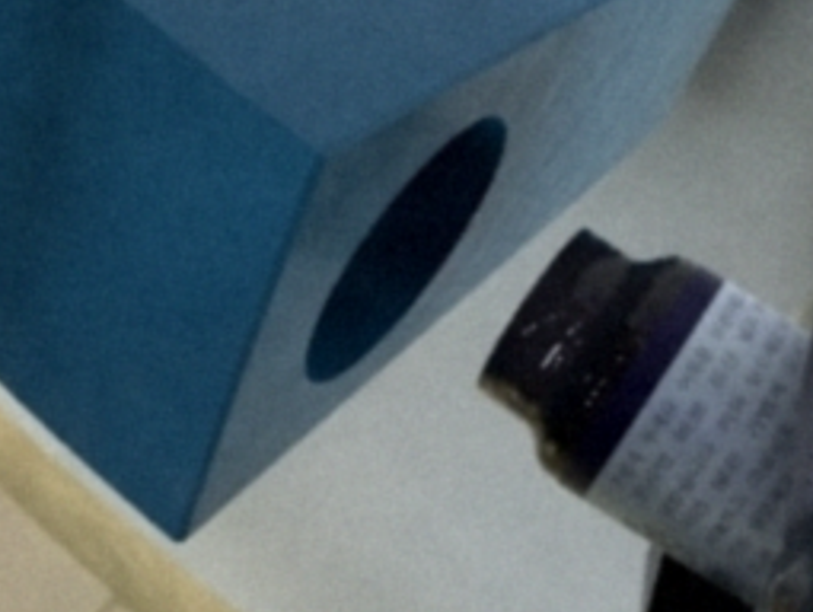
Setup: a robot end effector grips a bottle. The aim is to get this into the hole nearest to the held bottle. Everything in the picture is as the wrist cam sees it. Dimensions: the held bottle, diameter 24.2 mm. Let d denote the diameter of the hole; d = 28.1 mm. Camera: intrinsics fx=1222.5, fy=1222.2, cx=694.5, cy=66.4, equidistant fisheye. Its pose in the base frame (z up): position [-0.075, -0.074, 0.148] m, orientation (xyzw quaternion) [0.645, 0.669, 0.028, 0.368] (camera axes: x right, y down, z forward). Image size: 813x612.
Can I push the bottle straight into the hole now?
No. Move the bottle 2.3 mm down in the image and 10.0 mm closer to the camera. Then slide it straight in.
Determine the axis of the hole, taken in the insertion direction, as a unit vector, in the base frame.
[-0.47, -0.88, 0.00]
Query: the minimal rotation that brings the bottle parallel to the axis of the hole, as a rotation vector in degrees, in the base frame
[1, -1, 0]
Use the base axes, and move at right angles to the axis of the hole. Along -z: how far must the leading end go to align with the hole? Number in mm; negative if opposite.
-7.3
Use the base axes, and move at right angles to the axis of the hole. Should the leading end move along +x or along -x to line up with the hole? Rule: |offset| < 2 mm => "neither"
-x
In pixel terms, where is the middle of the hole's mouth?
(409, 252)
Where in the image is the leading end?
(532, 309)
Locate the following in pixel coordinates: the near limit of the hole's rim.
(371, 227)
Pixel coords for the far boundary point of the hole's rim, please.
(438, 271)
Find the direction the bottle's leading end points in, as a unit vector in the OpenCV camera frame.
[-0.84, -0.53, 0.11]
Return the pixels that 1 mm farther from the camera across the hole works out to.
2.8
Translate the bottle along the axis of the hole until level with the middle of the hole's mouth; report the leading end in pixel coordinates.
(444, 247)
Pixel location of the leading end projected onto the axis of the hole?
(504, 321)
